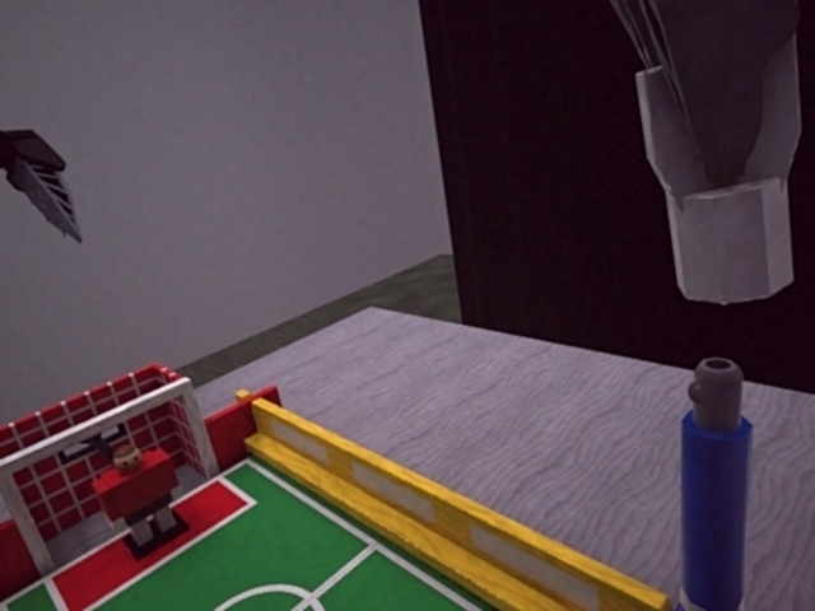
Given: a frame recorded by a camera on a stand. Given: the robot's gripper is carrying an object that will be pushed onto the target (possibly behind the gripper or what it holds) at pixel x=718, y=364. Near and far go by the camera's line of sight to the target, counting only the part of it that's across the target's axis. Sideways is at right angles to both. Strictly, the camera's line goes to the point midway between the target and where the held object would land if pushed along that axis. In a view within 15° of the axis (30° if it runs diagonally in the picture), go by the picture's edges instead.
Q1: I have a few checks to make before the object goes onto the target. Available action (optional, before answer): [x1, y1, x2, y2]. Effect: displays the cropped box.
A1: [435, 100, 815, 480]
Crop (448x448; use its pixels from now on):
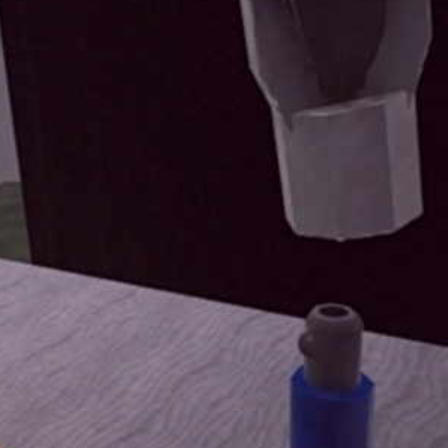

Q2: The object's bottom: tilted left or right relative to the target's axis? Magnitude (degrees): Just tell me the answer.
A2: right, 6 deg

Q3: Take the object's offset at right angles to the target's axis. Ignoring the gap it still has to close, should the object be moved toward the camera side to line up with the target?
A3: No

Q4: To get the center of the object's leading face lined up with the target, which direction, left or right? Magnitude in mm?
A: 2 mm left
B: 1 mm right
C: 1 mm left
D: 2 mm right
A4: A
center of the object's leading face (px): (350, 217)
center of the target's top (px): (333, 311)
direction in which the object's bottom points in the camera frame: [0.27, 0.91, 0.30]
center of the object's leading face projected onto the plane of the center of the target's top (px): (346, 333)
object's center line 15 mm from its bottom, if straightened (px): (354, 115)
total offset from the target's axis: 7 mm
